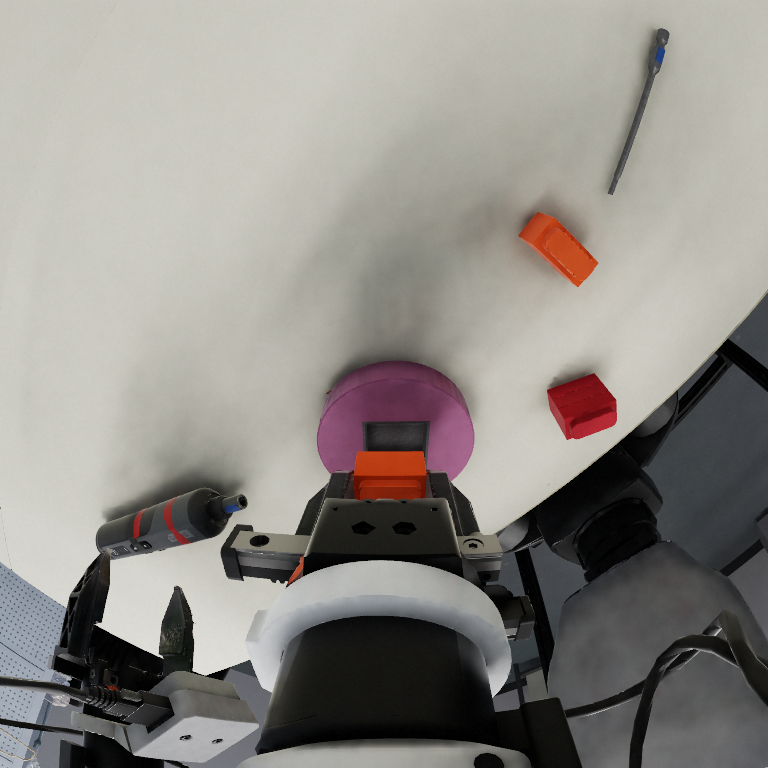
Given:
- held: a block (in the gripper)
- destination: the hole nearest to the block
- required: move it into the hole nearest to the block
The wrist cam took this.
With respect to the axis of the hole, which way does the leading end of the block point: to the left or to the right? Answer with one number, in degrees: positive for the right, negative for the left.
0

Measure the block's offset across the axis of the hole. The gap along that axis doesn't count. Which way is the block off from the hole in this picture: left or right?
left

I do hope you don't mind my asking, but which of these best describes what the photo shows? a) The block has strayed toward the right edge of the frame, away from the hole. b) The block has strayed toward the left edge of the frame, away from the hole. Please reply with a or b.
b

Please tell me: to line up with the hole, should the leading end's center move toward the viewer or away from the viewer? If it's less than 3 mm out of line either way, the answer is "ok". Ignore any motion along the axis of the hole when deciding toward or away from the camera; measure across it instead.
ok

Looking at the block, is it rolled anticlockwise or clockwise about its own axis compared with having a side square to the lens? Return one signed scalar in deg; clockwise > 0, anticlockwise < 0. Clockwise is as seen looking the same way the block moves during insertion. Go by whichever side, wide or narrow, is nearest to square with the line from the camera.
0

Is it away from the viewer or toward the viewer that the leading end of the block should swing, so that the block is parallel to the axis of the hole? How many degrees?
10 deg toward

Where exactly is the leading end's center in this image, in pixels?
(390, 478)

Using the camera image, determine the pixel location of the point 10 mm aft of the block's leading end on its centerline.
(390, 490)

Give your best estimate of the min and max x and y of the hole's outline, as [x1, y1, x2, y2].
[364, 423, 427, 469]

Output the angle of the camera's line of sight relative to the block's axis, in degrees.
35

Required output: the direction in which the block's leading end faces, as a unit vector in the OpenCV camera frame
[0.01, -0.36, 0.93]

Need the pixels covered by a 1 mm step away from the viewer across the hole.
1.4

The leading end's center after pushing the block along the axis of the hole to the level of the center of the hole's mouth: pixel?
(389, 446)

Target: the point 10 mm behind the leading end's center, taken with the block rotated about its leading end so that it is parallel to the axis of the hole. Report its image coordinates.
(390, 493)
